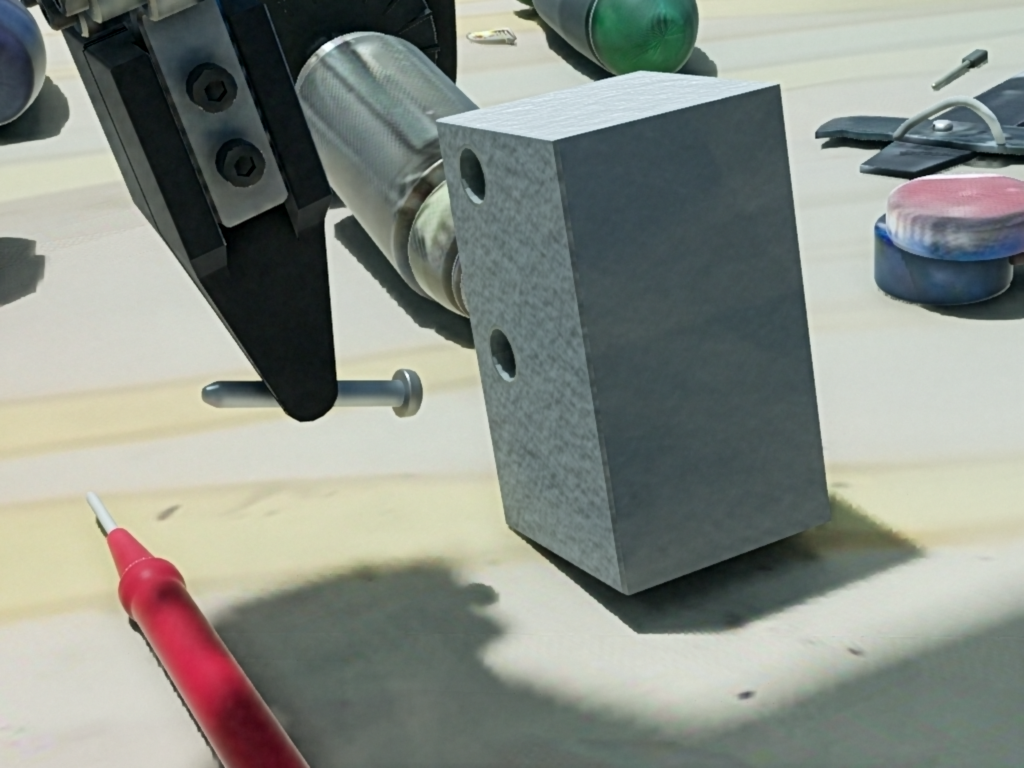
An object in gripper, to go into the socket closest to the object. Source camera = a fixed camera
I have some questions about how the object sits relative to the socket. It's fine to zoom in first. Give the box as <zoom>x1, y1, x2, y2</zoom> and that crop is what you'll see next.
<zoom>180, 200, 580, 600</zoom>
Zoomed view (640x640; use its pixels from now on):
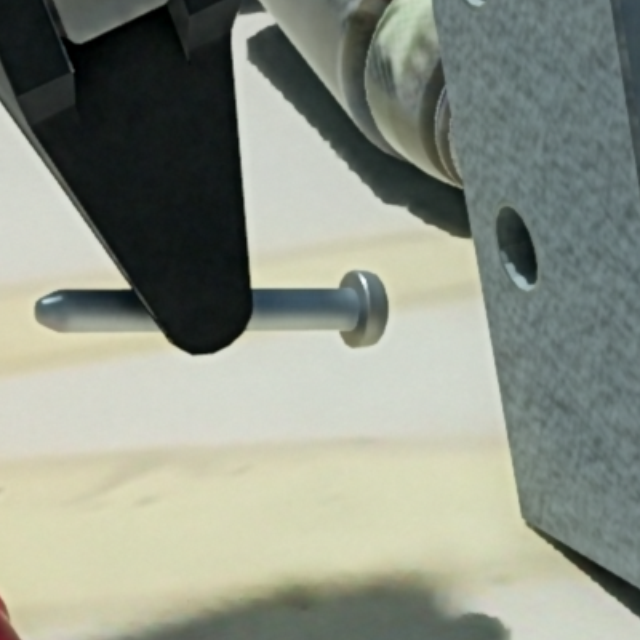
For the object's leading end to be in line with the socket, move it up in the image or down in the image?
Up
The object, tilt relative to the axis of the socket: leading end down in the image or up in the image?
Down
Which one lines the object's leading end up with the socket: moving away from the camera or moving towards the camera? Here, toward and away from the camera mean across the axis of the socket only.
Away
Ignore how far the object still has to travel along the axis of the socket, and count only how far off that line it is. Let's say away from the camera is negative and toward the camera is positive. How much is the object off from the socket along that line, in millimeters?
+2 mm
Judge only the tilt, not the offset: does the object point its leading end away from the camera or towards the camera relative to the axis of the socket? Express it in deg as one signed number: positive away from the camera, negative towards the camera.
6
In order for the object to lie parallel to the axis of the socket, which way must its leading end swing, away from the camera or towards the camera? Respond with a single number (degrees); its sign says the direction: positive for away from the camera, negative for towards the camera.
-6
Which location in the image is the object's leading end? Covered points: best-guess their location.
(380, 308)
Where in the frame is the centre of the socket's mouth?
(516, 248)
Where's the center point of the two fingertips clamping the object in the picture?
(227, 360)
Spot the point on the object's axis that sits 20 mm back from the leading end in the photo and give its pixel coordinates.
(170, 310)
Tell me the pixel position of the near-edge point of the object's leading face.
(396, 305)
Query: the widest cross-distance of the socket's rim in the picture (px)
87
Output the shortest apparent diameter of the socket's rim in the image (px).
34
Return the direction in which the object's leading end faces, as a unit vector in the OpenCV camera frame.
[0.88, 0.00, 0.47]
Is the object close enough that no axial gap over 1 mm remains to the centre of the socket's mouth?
No
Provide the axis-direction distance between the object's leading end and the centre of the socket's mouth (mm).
15
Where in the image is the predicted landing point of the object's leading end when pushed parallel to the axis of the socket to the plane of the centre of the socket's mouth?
(530, 263)
